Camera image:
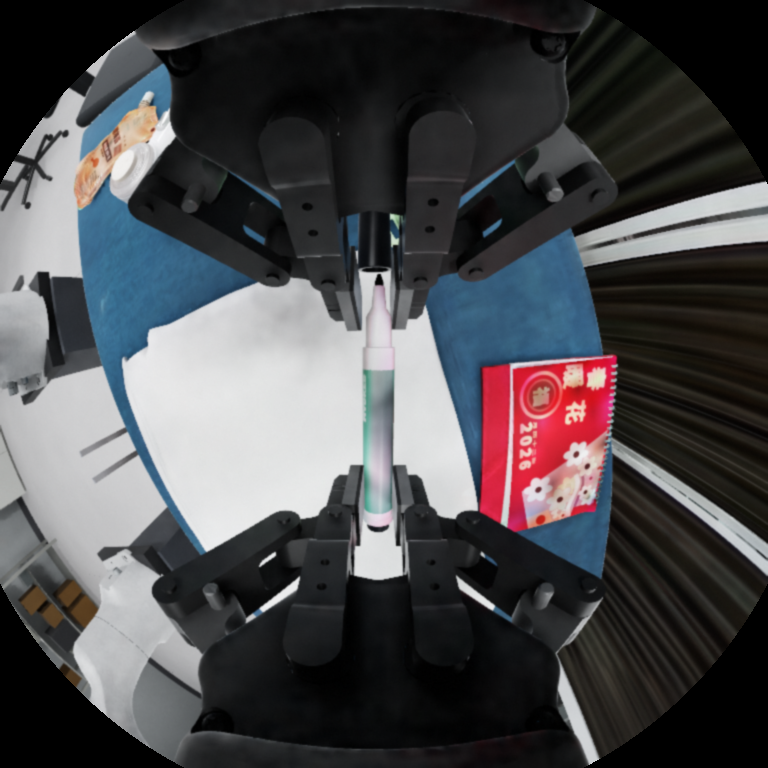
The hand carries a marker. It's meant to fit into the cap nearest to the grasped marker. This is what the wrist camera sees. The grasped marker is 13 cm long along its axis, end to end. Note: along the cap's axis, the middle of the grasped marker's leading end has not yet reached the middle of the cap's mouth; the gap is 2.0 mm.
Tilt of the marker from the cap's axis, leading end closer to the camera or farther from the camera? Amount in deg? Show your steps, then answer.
If it were straight, the marker would be seen about 80° from end-on
It's seen about 77° from end-on
Its tail end leans 80 - 77 = 3° closer to the camera, so its leading end points farther from the camera
Answer: 3 degrees farther
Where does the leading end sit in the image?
[379, 273]
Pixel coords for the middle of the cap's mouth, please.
[375, 269]
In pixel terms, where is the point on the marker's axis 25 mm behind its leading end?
[378, 327]
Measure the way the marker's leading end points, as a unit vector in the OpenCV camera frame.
[0.01, -0.99, -0.14]
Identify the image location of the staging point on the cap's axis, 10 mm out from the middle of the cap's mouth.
[375, 291]
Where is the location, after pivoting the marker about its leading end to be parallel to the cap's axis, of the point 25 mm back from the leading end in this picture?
[380, 327]
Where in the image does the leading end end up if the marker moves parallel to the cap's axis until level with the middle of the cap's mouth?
[379, 269]
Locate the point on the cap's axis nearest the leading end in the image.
[375, 273]
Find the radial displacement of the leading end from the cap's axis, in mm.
1.8
